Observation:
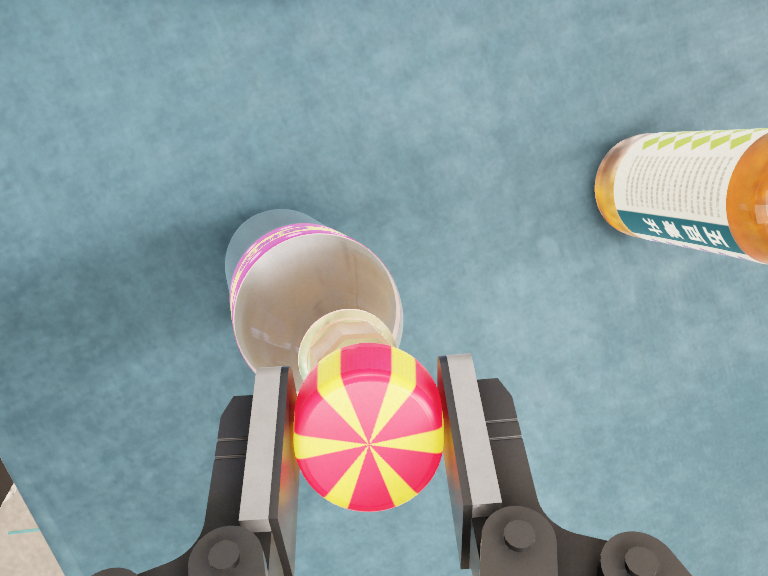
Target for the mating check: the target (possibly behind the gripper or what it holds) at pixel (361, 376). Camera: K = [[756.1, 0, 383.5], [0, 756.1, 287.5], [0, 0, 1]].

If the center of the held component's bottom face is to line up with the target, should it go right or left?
right
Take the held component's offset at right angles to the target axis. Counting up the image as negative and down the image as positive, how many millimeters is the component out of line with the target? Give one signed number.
-5.8 mm
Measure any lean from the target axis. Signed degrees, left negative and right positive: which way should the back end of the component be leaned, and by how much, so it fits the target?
+12°
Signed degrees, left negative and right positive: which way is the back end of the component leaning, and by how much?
-12°
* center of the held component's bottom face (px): (368, 413)
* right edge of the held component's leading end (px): (441, 412)
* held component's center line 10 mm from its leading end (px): (368, 429)
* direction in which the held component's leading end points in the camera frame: [-0.02, -0.17, 0.98]
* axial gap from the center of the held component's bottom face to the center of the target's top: 45.8 mm
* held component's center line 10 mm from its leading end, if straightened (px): (379, 429)
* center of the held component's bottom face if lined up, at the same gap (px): (403, 435)
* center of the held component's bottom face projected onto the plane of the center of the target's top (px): (333, 357)
